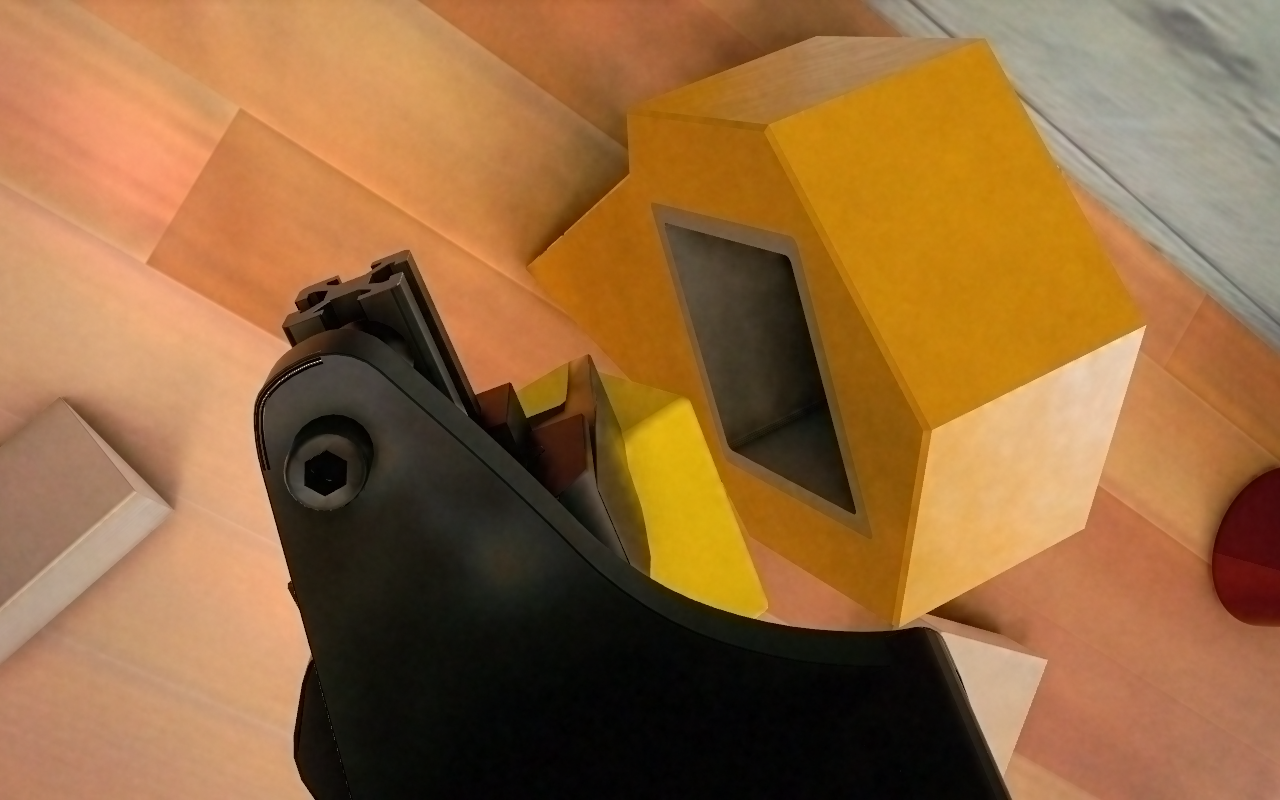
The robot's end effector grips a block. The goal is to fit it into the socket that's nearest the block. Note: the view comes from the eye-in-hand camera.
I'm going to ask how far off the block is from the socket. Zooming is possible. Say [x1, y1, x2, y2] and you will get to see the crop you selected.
[380, 0, 1150, 770]
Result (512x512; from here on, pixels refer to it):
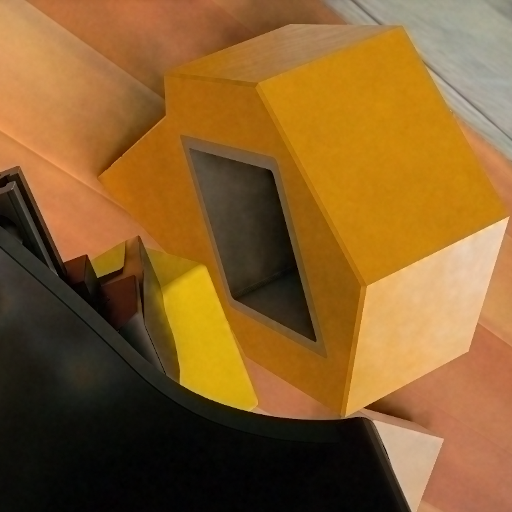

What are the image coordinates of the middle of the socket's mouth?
(249, 241)

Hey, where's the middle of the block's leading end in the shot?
(190, 318)

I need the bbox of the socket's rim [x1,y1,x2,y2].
[188, 147, 317, 343]

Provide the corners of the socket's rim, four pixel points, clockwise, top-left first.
(188, 147), (272, 170), (317, 343), (231, 298)

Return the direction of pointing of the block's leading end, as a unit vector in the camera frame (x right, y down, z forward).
[0.79, -0.48, 0.39]

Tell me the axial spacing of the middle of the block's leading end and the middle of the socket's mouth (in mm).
17.6 mm

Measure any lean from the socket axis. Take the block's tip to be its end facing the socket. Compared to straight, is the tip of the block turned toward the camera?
No

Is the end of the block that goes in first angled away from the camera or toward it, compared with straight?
away

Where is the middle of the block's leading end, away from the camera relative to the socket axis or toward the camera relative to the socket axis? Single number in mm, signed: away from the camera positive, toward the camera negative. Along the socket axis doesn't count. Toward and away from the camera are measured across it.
-0.7

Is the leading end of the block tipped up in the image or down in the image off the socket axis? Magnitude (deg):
Up, 7 degrees

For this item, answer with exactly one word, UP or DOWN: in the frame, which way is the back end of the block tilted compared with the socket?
DOWN

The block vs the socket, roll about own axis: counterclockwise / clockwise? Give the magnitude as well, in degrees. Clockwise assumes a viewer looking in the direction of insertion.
0 degrees

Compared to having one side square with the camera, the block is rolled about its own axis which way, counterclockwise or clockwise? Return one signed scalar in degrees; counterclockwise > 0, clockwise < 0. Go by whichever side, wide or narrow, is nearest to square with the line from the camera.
-27
